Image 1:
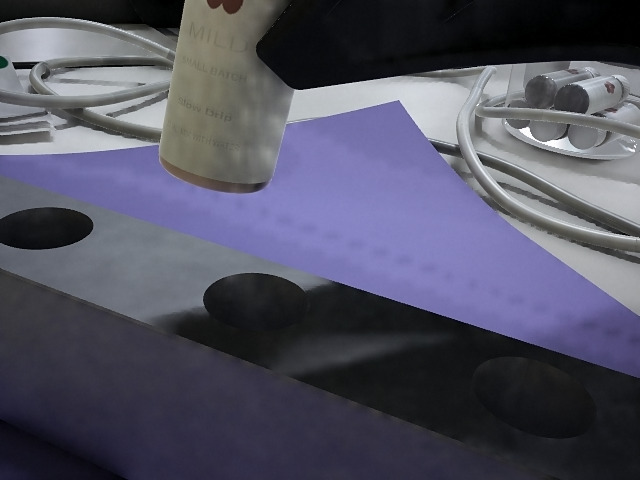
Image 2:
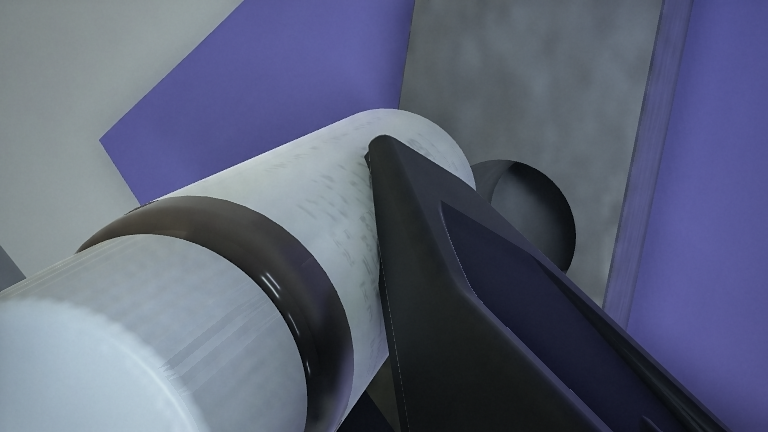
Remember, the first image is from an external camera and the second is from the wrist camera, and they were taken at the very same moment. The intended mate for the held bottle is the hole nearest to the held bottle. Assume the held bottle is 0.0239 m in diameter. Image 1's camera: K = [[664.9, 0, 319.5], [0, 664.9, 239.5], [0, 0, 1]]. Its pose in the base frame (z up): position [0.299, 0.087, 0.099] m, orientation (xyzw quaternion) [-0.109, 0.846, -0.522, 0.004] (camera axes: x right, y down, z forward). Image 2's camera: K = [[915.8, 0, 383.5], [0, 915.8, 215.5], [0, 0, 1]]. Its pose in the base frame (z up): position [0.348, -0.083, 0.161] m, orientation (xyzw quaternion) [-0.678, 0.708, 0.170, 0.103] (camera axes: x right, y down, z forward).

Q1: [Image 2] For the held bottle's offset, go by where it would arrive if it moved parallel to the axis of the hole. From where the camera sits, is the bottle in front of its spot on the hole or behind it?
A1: behind
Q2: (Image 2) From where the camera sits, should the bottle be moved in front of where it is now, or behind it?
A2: in front
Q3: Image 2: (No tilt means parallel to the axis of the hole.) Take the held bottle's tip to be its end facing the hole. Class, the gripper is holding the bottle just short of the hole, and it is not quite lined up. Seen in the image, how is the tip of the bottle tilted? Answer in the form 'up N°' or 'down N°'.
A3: up 9°
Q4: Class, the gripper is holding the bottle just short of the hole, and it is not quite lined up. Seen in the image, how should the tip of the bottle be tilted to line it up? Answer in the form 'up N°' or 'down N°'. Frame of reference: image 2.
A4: down 9°
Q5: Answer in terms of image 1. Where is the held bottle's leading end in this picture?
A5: (214, 174)
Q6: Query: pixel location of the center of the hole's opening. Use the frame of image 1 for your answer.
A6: (256, 299)
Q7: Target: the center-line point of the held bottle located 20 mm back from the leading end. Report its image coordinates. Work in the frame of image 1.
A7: (234, 79)
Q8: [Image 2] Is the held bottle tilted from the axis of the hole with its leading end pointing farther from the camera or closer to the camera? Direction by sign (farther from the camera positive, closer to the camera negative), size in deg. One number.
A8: 4
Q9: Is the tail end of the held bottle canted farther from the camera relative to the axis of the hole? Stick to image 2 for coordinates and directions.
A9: No
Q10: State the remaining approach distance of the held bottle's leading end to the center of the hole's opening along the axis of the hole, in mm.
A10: 32 mm
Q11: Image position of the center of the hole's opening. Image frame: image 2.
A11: (500, 234)
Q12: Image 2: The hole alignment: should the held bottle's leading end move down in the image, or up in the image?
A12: Down
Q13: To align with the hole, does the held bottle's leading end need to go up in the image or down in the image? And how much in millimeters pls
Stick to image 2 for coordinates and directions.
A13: 11 mm down
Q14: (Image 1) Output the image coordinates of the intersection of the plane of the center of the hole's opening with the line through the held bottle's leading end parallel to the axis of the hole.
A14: (209, 305)
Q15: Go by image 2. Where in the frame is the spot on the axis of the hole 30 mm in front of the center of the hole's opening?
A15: (443, 260)
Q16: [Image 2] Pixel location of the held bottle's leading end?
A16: (393, 193)
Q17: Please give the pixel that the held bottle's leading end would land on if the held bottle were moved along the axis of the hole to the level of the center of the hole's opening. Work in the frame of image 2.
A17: (463, 178)
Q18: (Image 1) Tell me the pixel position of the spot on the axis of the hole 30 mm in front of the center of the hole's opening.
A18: (265, 182)
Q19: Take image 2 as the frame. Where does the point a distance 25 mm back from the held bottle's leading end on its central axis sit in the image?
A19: (336, 239)
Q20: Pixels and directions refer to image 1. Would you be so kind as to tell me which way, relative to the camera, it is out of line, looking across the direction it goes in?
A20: Toward the camera
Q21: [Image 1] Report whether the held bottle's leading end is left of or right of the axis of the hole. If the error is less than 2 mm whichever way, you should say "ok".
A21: Left
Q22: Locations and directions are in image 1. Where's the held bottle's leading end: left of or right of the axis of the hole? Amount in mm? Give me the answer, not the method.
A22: 11 mm left
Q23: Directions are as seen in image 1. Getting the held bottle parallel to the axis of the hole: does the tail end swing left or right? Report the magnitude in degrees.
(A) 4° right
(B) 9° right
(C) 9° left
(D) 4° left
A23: C
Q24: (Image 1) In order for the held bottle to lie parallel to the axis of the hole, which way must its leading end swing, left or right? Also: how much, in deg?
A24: 9° right
